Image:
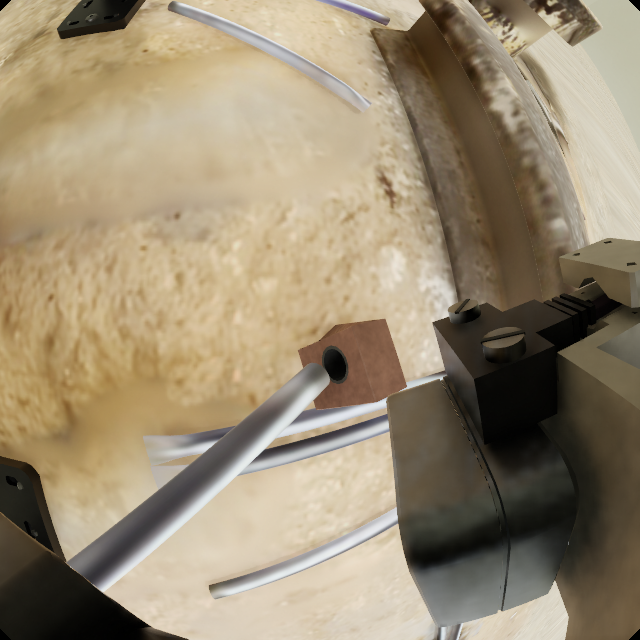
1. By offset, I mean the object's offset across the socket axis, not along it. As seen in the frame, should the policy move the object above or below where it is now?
Above

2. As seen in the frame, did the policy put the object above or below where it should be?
Below

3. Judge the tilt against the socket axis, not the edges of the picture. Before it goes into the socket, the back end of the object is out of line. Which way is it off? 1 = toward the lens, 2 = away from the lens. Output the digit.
1

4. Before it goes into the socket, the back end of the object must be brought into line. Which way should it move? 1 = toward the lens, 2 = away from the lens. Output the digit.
2

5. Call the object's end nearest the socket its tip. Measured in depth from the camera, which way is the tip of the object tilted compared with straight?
Away from the camera

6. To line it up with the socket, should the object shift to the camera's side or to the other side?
the other side

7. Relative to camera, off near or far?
Near

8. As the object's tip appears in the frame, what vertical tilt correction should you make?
Tip tilted down

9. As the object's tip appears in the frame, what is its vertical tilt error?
Tip tilted up

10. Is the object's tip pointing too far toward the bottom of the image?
No
